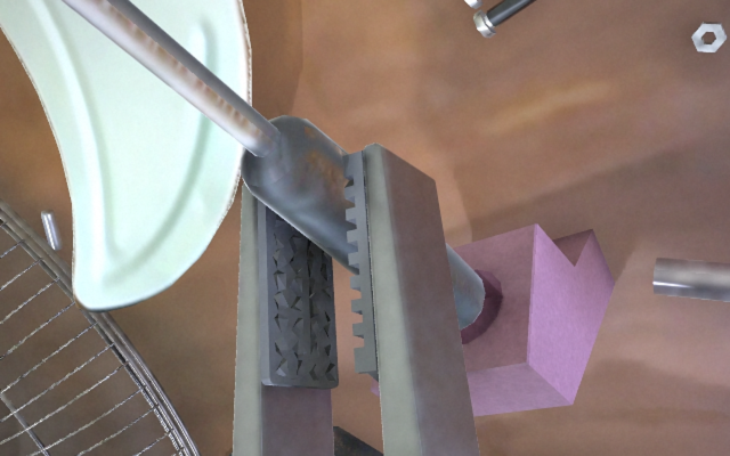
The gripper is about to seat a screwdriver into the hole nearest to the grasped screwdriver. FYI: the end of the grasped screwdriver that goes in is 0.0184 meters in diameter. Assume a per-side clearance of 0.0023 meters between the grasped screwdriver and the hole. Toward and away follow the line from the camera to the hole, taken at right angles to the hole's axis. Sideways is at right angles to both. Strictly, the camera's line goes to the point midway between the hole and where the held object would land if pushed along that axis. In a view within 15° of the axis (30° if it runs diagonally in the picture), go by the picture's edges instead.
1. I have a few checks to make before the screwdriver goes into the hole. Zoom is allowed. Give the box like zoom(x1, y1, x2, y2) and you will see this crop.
zoom(380, 230, 530, 380)
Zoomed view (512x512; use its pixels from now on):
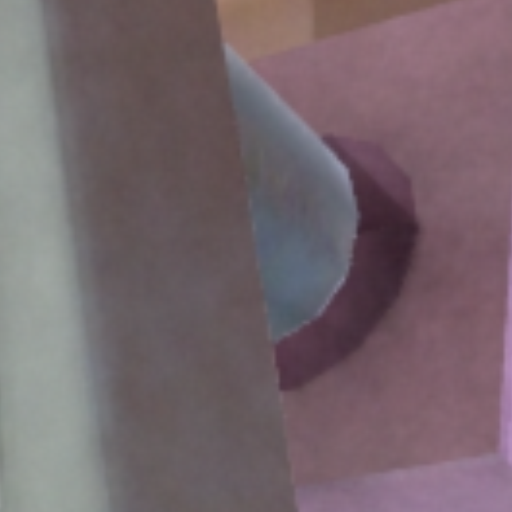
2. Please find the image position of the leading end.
[263, 248]
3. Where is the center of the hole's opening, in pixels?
[286, 262]
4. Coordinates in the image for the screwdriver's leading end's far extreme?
[196, 187]
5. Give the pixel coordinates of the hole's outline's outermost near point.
[368, 338]
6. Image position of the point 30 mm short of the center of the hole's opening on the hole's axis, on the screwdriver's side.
[51, 44]
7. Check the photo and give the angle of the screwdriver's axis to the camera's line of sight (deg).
32.3°
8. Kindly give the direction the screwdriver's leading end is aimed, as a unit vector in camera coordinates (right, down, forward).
[0.52, 0.42, 0.74]
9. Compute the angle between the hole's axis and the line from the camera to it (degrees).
46.7°
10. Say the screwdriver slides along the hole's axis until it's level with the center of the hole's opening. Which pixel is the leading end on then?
[286, 270]
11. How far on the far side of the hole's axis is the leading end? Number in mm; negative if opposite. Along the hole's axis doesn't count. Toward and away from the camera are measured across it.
-0.5
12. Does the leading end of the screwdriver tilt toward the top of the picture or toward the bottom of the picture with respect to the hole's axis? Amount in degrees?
Up, 1.6°
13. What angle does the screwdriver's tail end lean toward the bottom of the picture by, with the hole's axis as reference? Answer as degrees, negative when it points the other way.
+1.6
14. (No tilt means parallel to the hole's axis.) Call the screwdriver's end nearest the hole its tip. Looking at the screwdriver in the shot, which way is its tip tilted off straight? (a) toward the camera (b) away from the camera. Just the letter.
b
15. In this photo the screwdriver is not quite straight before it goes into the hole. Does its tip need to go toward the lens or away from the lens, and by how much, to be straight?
Toward the lens, 15.0°
